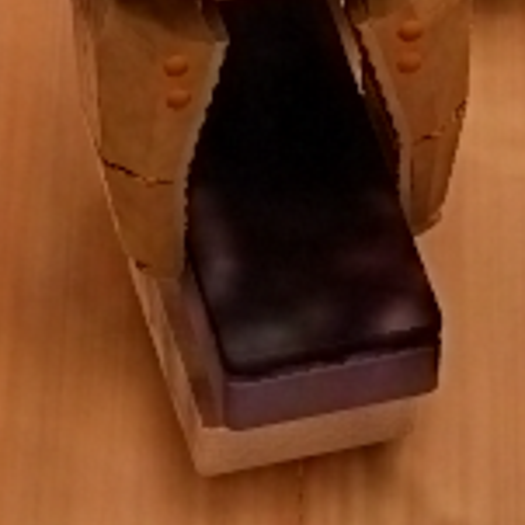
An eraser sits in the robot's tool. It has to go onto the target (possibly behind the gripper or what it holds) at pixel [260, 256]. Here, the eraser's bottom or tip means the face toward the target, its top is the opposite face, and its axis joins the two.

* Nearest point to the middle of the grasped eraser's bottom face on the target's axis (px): (262, 229)
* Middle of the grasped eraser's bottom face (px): (274, 239)
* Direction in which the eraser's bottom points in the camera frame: [-0.02, 0.62, 0.78]
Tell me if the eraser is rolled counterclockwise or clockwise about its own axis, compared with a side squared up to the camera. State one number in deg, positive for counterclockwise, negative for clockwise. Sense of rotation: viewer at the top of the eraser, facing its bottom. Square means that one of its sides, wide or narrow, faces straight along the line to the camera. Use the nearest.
15
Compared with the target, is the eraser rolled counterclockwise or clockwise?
Clockwise
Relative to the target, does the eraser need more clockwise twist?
No.
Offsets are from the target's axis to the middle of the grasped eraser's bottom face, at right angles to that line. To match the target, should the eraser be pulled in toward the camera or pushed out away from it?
Pushed out
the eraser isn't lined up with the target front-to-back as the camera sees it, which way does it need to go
back, away from the camera
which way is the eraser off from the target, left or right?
right
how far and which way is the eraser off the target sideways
4 mm right
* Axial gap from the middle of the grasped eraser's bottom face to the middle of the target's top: 13 mm
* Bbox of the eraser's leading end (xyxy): [118, 55, 440, 436]
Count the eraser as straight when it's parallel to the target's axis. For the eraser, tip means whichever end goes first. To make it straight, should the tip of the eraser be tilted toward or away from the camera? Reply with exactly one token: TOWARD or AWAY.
AWAY
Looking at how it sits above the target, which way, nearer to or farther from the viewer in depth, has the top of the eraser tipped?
Away from the viewer
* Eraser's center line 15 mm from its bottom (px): (275, 203)
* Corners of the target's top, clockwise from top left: (101, 129), (313, 90), (424, 387), (202, 432)
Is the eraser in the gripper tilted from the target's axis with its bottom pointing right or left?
Right
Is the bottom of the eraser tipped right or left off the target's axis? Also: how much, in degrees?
3 deg right
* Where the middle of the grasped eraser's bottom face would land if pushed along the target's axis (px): (272, 266)
